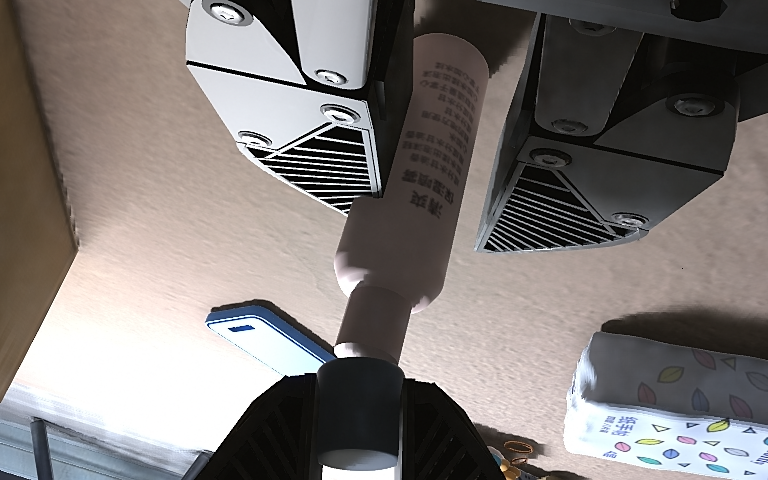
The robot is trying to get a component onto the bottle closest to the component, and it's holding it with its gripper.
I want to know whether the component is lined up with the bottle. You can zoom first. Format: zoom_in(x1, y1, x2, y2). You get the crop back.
zoom_in(280, 280, 460, 460)
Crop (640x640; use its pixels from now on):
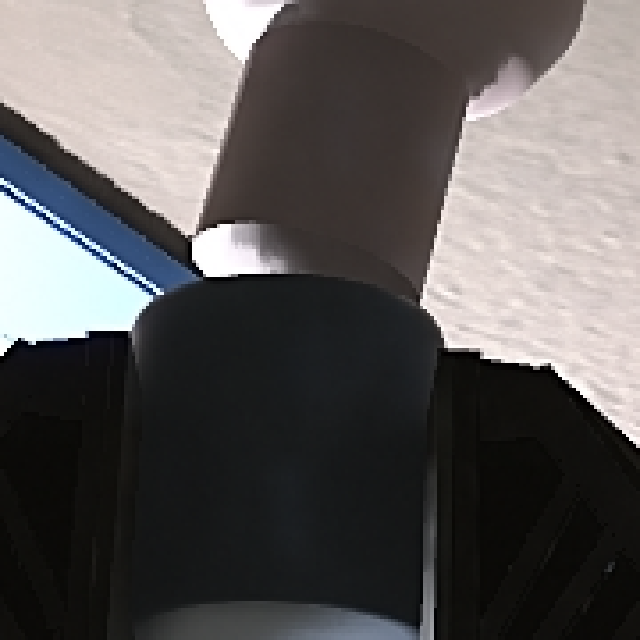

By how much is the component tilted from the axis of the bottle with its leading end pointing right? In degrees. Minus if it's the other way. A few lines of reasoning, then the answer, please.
Leading end at (288, 326)
10 mm back along its center line: (279, 531)
If it were straight, that would be at (235, 525)
The difference has a component of 43.4 px right
At about 21.78 px/mm, that's 43.4 / 21.78 = 2.0 mm
Its back end leans asin(2.0 / 10) = 12° that way, so its leading end points left
So: -12

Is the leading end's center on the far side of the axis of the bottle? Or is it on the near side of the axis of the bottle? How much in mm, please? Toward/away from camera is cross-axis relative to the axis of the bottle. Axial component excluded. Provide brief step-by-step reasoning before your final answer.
Leading end at (288, 326), bottle at (305, 278)
Gap along the axis ≈ 2.8 mm
Pushed straight on, it lands at (303, 273)
Its miss has a component of 4.3 px to the near side
Scale that way ≈ 7.91 px/mm
Offset = 4.3 / 7.91 = 0.5 mm
So: 0.5 mm to the near side

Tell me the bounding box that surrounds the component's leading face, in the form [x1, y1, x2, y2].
[130, 264, 446, 382]

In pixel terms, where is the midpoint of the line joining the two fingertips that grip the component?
(283, 430)

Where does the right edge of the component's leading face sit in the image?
(445, 337)

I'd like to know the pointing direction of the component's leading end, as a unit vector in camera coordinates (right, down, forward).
[0.03, -0.85, 0.53]
